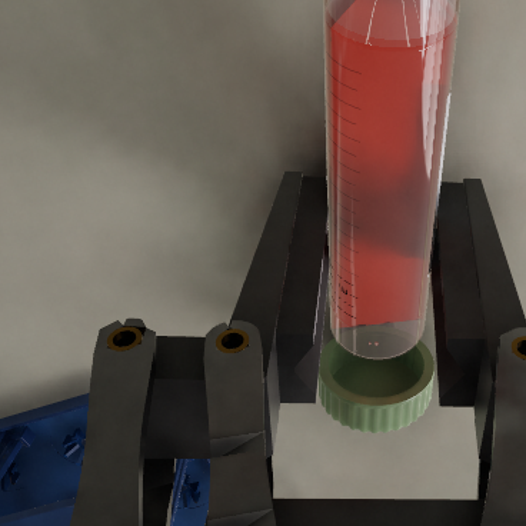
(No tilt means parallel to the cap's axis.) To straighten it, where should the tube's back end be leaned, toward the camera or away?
It should be leaned away from the camera.

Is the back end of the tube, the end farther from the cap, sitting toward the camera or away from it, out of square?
Toward the camera

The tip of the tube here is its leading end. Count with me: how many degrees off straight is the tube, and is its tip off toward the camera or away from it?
13 degrees, away from the camera.

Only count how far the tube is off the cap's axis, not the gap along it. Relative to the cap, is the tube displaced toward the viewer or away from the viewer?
Away from the viewer
